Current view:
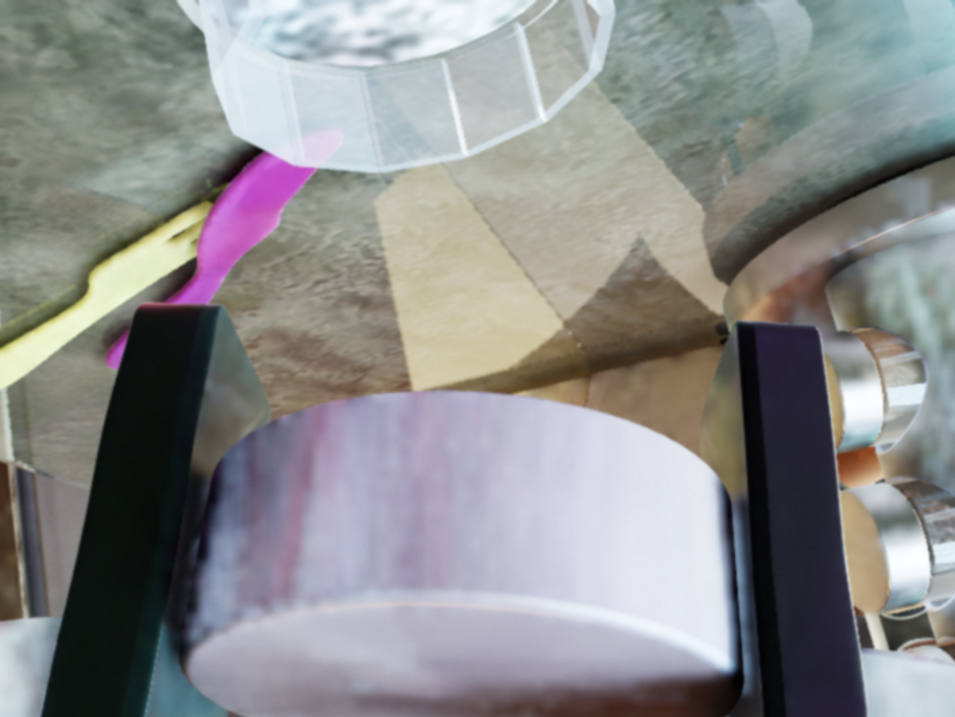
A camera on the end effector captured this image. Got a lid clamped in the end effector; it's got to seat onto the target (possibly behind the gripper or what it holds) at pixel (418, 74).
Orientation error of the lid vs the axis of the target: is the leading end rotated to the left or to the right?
Right

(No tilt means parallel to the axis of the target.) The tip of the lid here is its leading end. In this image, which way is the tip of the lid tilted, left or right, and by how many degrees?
Right, 14 degrees

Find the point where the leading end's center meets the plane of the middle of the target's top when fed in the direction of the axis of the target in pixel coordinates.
(382, 92)

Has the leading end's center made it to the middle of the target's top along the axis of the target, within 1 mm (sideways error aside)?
No

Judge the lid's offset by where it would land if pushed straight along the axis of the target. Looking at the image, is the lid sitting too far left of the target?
Yes

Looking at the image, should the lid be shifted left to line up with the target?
No

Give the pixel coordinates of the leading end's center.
(471, 518)

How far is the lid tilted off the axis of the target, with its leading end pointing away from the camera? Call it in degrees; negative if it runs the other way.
+16

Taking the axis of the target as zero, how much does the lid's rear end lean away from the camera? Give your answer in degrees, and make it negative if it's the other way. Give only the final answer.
-16

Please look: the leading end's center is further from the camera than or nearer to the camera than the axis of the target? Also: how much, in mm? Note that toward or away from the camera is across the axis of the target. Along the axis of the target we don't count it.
1.7 mm further

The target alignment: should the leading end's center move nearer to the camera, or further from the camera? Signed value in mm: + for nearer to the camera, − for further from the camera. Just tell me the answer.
+1.7

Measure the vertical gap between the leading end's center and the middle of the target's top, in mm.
40.7

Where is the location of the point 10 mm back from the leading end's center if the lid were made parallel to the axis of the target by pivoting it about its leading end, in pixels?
(496, 638)

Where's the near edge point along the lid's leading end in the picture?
(459, 388)
